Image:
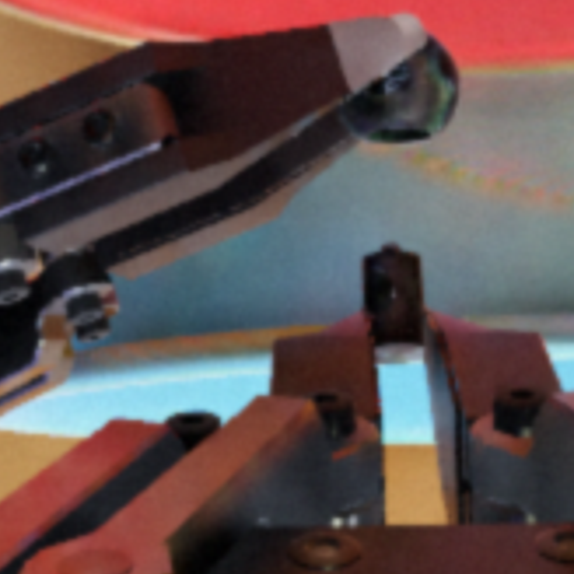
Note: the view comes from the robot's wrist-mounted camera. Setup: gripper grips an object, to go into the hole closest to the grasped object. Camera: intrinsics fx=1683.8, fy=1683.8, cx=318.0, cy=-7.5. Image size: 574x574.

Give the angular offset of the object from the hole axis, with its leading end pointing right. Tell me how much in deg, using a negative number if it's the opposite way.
-1

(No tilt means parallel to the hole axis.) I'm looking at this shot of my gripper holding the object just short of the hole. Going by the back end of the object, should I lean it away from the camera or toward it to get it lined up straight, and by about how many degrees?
Away from the camera, 11°

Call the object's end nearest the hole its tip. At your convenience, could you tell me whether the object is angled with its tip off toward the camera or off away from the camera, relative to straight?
Away

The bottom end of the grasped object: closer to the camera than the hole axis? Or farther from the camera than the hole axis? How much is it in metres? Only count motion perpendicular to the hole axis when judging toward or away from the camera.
0.0002 m closer
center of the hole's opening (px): (398, 135)
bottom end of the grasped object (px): (390, 245)
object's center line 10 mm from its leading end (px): (394, 315)
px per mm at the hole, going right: 7.1
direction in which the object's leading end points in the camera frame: [-0.03, -0.88, 0.48]
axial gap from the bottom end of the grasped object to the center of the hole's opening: 0.0156 m
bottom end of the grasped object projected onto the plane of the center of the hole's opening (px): (387, 135)
